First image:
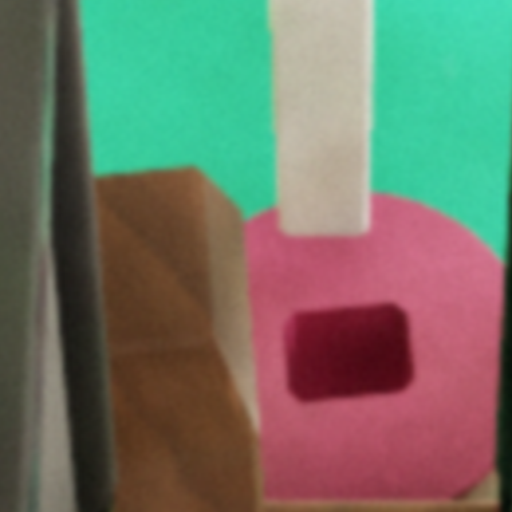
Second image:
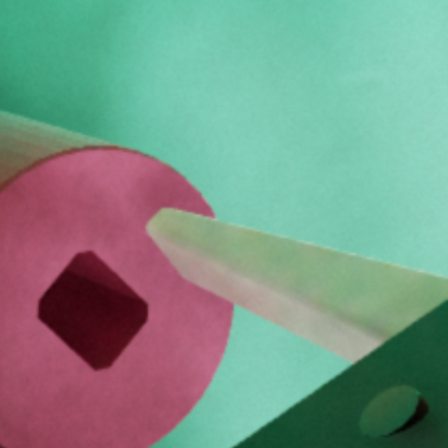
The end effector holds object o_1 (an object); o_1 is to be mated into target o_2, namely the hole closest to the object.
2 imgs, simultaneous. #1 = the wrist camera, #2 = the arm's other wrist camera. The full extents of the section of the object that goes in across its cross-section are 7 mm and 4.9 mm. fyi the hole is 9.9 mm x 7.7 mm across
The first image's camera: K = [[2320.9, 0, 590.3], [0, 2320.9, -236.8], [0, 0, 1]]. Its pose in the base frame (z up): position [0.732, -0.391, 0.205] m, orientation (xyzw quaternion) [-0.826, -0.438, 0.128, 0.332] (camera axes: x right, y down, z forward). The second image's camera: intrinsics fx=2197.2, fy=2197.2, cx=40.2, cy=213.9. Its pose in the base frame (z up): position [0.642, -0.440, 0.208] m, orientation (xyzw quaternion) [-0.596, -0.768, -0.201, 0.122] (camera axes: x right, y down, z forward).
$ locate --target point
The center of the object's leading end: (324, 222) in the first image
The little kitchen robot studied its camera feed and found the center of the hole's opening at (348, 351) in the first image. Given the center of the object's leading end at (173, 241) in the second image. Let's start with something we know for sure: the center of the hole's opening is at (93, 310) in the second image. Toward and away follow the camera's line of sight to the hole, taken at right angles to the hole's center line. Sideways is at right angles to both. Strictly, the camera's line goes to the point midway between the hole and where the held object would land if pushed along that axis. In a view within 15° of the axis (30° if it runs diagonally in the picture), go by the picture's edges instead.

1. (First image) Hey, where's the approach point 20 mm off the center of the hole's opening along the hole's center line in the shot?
(348, 221)
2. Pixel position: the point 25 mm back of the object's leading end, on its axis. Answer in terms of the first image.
(322, 41)
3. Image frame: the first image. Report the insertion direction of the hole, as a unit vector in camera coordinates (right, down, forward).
[-0.08, 0.66, 0.75]
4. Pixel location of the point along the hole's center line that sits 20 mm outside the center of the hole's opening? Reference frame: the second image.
(204, 360)
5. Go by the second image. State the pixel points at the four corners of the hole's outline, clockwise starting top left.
(84, 243), (155, 311), (102, 377), (30, 310)
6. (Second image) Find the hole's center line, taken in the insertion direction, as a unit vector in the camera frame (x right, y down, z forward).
[-0.43, -0.16, 0.89]
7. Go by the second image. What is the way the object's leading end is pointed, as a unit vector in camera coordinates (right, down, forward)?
[-0.43, -0.16, 0.89]
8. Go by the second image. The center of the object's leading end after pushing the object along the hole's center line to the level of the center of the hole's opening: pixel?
(142, 230)
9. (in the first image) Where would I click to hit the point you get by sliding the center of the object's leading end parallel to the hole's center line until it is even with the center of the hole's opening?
(324, 258)
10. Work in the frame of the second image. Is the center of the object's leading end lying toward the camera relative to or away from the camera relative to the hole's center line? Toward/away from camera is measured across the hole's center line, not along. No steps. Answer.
away
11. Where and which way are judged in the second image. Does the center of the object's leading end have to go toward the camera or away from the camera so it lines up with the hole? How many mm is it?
toward, 1.6 mm
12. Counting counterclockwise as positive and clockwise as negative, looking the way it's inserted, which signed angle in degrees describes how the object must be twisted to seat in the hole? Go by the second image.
6°
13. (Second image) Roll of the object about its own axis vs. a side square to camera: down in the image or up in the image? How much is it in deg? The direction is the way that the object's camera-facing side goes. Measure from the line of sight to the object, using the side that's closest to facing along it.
up, 28 deg
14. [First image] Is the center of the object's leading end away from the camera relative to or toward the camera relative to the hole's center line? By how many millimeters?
away, 8.2 mm
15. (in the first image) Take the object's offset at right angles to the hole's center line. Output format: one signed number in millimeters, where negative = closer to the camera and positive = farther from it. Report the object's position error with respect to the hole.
8.2
